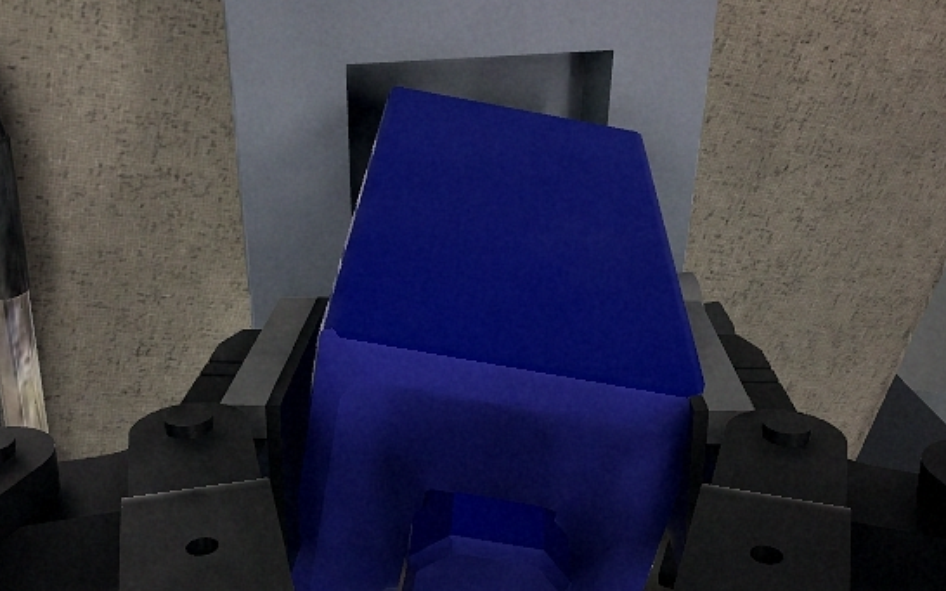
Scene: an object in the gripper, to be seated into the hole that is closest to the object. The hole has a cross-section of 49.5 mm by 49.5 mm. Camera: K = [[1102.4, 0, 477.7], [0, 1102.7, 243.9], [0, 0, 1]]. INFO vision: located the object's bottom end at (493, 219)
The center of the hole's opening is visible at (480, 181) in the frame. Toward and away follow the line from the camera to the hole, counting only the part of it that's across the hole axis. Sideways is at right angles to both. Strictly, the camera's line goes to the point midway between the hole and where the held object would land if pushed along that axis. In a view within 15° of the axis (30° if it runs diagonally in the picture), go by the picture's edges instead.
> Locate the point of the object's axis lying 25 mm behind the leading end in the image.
(490, 290)
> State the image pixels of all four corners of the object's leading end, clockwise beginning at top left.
(390, 82), (644, 130), (584, 341), (356, 301)
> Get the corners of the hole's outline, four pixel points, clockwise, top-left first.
(344, 63), (614, 48), (595, 282), (353, 307)
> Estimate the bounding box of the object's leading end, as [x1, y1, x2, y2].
[356, 82, 644, 341]
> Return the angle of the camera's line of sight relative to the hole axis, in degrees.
28.4
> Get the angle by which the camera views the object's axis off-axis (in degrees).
27.1
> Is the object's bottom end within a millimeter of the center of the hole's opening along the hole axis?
no
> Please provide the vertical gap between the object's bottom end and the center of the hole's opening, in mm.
11.2
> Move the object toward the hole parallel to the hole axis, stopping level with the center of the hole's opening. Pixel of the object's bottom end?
(478, 193)
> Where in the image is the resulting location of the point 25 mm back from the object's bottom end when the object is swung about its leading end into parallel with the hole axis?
(531, 288)
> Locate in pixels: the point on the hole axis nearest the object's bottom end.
(494, 207)
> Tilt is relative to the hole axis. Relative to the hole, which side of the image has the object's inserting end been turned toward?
Right
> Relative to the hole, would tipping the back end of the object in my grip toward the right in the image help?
Yes
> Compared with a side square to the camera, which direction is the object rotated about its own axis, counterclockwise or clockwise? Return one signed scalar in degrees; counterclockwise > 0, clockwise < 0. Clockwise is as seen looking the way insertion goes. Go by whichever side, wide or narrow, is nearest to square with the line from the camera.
-8.9
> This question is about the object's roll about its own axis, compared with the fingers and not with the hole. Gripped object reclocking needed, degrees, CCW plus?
+10.6°
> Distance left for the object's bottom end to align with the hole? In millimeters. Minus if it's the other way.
-1.3
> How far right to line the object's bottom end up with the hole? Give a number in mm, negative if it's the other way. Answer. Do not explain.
+1.3
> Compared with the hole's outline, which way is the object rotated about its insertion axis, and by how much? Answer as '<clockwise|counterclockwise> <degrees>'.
clockwise 9.4
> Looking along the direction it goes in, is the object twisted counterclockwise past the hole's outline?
No.
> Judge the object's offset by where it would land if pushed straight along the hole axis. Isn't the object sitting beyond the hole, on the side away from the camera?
Yes
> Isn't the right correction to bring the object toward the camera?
Yes
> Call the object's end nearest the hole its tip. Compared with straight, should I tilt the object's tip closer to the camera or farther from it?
Closer to the camera.
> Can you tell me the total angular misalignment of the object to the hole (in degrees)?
15.3
